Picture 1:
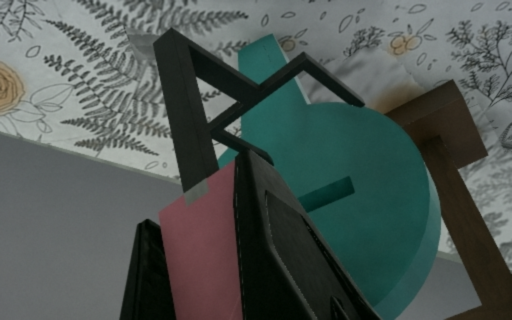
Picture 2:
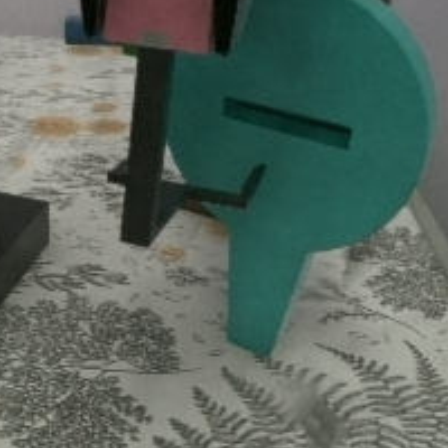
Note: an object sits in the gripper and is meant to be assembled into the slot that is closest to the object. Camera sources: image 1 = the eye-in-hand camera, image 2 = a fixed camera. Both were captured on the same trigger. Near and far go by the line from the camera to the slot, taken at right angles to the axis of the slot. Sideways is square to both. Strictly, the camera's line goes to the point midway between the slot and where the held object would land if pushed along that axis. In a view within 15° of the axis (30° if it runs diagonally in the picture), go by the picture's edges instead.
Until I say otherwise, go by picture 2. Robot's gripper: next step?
Tilt the object's rear end 13° left and 7° down in the image, pivoting on its leading end. Move the object 22.0 mm right and 11.1 mm up in the image. Then guide it straight in.
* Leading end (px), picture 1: (314, 134)
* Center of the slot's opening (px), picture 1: (294, 208)
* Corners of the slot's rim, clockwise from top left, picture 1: (238, 223), (349, 175), (355, 192), (241, 240)
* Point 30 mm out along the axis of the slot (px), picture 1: (261, 171)
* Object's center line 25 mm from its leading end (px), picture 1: (275, 110)
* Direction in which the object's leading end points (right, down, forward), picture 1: [0.62, 0.31, 0.73]
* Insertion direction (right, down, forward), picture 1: [0.46, 0.52, 0.72]
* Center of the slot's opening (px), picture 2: (285, 122)
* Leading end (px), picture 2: (204, 158)
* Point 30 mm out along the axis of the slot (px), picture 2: (254, 149)
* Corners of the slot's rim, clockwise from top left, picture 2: (224, 95), (352, 128), (348, 150), (222, 117)
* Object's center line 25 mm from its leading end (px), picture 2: (186, 178)
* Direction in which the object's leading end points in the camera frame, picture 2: [0.35, -0.17, 0.92]
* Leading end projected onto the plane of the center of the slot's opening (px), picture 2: (229, 138)
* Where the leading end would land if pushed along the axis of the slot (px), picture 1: (335, 164)

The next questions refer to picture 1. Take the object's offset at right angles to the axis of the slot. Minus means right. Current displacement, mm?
-24.1 mm

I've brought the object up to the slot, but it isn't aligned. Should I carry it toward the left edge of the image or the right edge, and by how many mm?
The left edge, 24.1 mm

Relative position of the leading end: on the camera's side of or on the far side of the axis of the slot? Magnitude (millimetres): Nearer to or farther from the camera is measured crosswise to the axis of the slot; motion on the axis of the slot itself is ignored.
Far side, 4.8 mm
